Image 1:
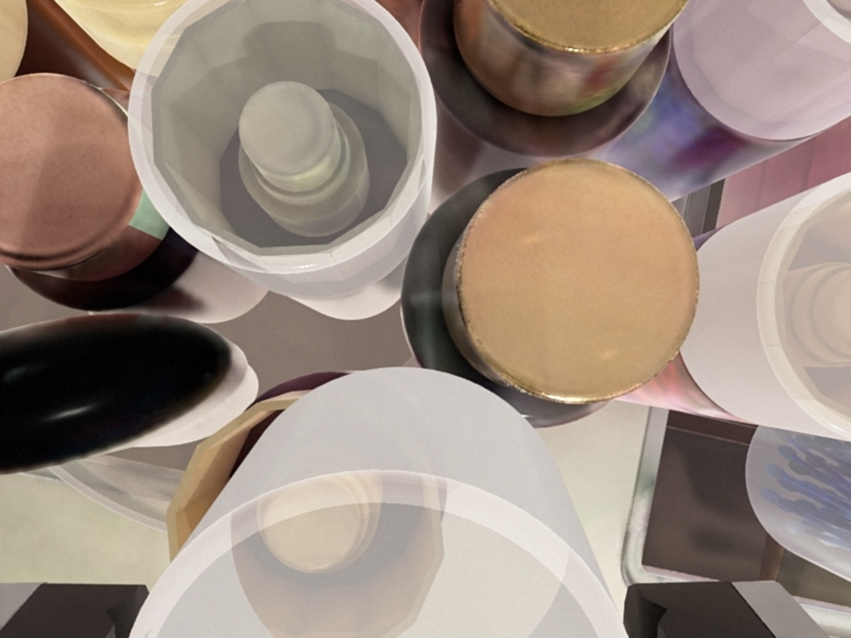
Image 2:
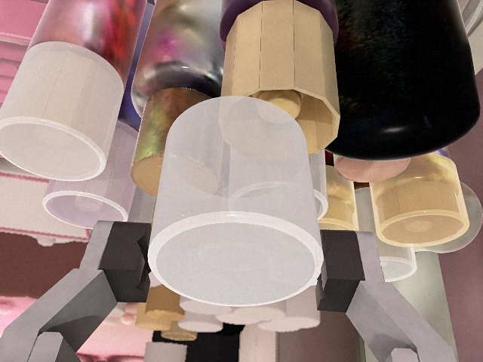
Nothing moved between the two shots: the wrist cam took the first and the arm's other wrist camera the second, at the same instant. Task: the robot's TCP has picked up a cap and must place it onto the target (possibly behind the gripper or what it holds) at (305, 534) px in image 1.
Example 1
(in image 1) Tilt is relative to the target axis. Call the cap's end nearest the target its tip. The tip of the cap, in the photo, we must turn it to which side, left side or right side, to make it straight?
left

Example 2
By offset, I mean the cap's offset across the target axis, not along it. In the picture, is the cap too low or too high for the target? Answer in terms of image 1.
It's too high in the picture.

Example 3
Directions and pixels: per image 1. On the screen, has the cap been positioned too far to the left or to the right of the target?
It has been positioned too far to the right.

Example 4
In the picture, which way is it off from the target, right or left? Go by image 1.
right

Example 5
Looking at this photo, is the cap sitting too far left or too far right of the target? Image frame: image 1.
It's sitting too far right.

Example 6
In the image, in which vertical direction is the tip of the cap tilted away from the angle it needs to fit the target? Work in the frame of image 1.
Up
